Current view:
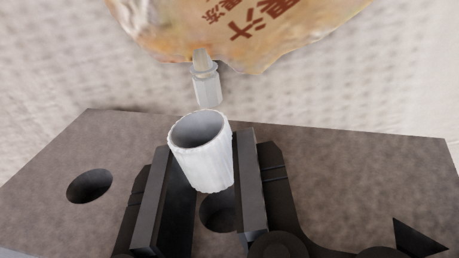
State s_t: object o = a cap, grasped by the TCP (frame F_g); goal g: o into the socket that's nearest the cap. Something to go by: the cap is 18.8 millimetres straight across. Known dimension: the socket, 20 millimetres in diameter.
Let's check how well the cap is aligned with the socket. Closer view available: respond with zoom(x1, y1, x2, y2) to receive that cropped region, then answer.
zoom(170, 70, 330, 230)
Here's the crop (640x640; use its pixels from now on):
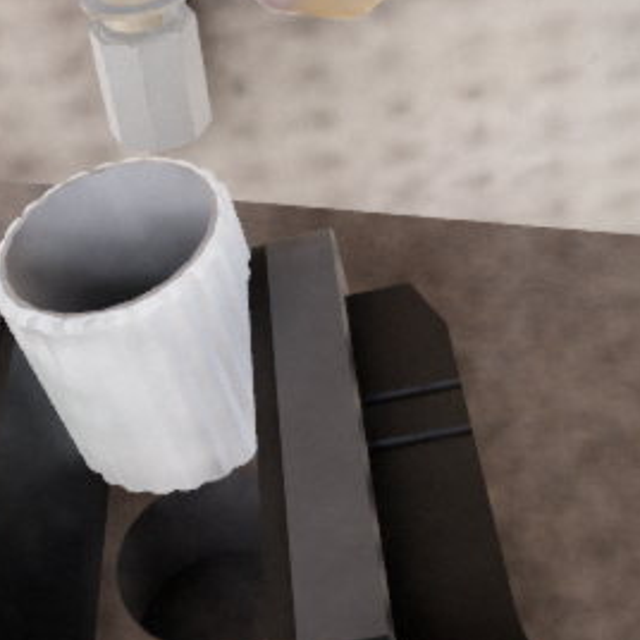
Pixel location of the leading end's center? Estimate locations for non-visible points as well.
(187, 410)
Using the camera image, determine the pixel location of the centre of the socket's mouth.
(221, 557)
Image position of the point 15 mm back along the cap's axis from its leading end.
(130, 286)
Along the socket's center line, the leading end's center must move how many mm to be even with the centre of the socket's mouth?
19.8 mm
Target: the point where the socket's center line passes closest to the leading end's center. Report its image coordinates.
(191, 413)
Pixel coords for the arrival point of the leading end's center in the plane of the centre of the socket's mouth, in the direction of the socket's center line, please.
(218, 554)
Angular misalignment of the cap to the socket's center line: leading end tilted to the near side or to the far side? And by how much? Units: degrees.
1° to the far side
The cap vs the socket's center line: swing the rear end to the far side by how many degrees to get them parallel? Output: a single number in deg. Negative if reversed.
1
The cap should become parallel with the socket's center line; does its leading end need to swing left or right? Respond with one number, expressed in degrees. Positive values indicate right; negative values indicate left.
-9
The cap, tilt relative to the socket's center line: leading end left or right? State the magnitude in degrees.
9° right
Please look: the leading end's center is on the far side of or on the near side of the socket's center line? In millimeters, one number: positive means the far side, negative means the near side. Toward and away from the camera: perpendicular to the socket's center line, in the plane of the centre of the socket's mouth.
0.4
